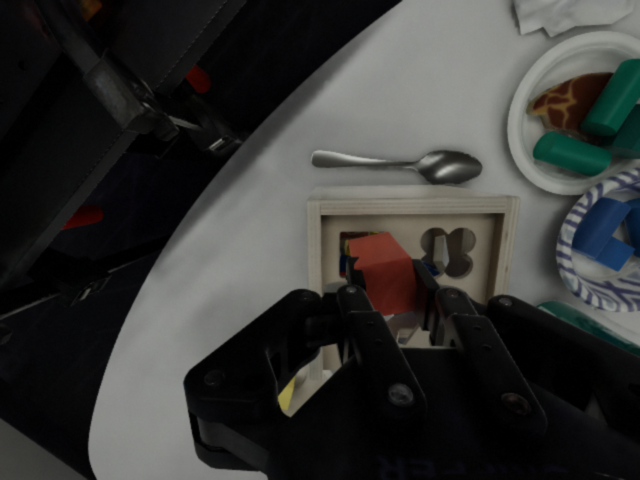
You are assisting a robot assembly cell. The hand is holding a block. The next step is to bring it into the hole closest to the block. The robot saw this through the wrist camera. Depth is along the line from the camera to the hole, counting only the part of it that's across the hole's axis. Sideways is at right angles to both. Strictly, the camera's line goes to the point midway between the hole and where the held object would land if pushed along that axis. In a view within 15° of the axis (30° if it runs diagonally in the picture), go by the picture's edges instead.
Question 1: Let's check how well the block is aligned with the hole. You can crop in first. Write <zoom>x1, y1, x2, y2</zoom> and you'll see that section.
<zoom>320, 210, 420, 310</zoom>
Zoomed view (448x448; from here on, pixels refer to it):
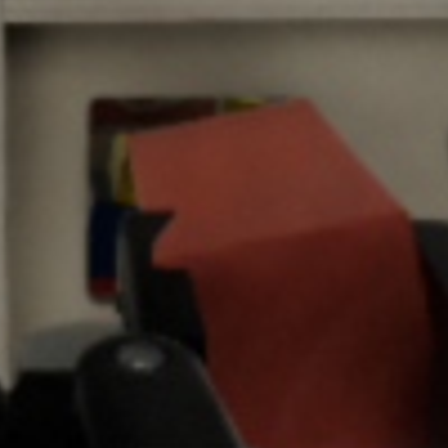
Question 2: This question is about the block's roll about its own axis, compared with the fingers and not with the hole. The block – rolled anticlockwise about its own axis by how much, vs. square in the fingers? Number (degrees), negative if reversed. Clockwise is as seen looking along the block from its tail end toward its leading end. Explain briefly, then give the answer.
Across its leading end, its midline runs from (143, 222) to (325, 182)
Square in the fingers, that would run from (141, 200) to (327, 204)
So it's rolled about 15° anticlockwise
=> 15
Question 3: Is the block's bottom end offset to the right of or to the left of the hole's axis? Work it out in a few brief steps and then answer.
Leading end at (234, 202), hole at (194, 202)
Gap along the axis ≈ 8.7 mm
Pushed straight in, it lands at (226, 187)
Its miss has a component of 35.8 px to the right
Scale that way ≈ 6.21 px/mm
Offset = 35.8 / 6.21 = 5.8 mm
=> right
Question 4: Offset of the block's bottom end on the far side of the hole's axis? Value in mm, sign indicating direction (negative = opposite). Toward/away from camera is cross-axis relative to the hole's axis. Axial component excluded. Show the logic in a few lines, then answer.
Leading end at (234, 202), hole at (194, 202)
Gap along the axis ≈ 8.7 mm
Pushed straight in, it lands at (226, 187)
Its miss has a component of 0.9 px nearer to the camera
Scale that way ≈ 5.91 px/mm
Offset = 0.9 / 5.91 = 0.2 mm
=> -0.2
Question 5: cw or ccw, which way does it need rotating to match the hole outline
cw
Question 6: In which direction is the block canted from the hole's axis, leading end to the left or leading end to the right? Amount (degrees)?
right, 1°
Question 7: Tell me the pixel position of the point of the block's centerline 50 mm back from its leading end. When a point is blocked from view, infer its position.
(286, 321)
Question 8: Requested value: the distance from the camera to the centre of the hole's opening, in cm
21.9 cm
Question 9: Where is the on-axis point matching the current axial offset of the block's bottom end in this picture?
(200, 218)
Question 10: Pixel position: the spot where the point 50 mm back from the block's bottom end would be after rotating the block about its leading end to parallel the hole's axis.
(293, 320)
